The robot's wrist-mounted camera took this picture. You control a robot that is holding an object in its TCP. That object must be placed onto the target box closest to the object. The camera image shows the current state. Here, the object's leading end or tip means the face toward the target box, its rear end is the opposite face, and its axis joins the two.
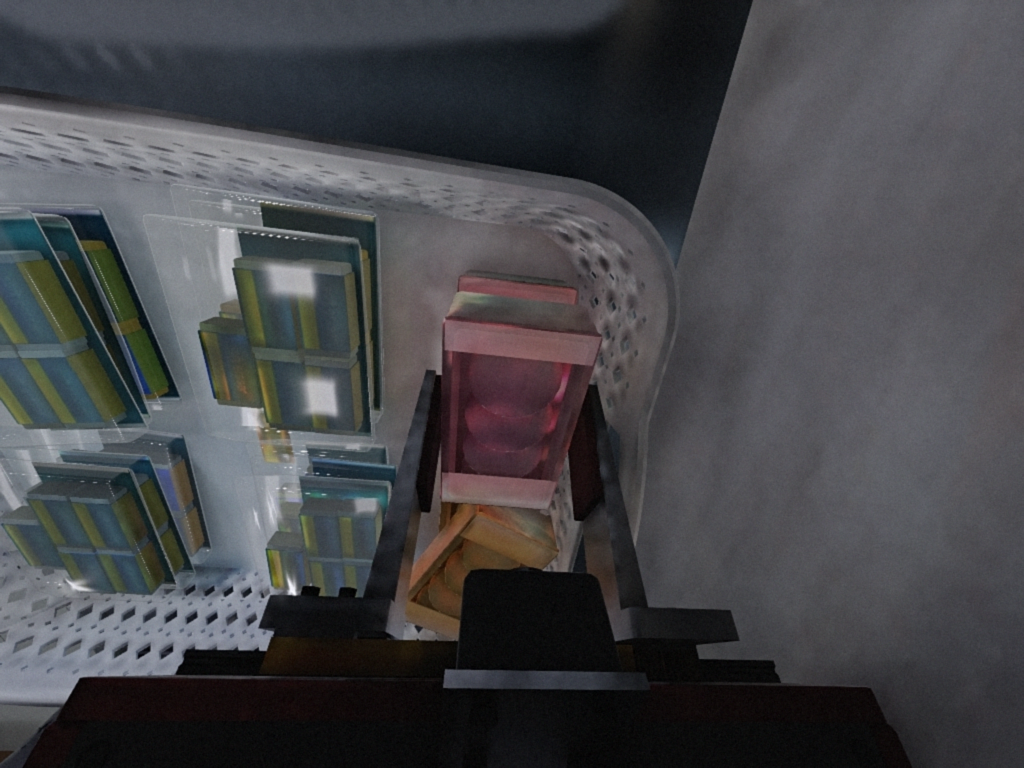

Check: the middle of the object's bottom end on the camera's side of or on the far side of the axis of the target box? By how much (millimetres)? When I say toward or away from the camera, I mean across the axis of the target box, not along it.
camera's side, 0.2 mm
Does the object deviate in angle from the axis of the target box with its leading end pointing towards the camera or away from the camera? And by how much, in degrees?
towards, 11°
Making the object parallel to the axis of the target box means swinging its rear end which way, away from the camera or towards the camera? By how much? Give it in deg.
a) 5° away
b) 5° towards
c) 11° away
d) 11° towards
d
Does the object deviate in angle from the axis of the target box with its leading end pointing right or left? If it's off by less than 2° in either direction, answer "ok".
ok
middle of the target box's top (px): (506, 383)
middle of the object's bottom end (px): (507, 397)
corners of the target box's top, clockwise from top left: (456, 273), (580, 287), (545, 468), (447, 460)
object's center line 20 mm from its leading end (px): (507, 430)
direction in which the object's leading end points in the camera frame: [0.00, -0.60, 0.80]
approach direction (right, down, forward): [-0.02, -0.43, 0.90]
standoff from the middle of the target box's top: 14.1 mm
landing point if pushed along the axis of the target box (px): (507, 382)
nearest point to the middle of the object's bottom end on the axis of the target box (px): (506, 397)
